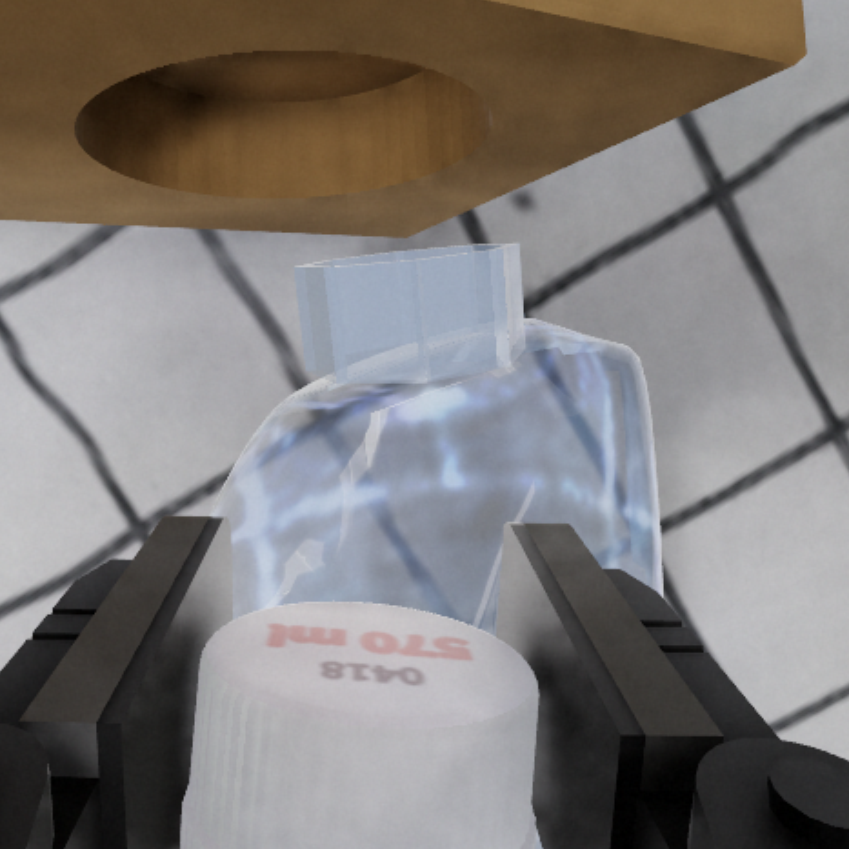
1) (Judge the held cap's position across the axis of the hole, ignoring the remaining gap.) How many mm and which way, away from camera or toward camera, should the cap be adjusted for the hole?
11.7 mm toward the camera.

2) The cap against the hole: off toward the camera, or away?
away

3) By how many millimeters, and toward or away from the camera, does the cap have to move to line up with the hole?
11.7 mm toward the camera.

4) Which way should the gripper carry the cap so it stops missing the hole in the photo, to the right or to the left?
It should carry it to the left.

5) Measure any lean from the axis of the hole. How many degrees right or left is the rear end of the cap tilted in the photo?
8° left.
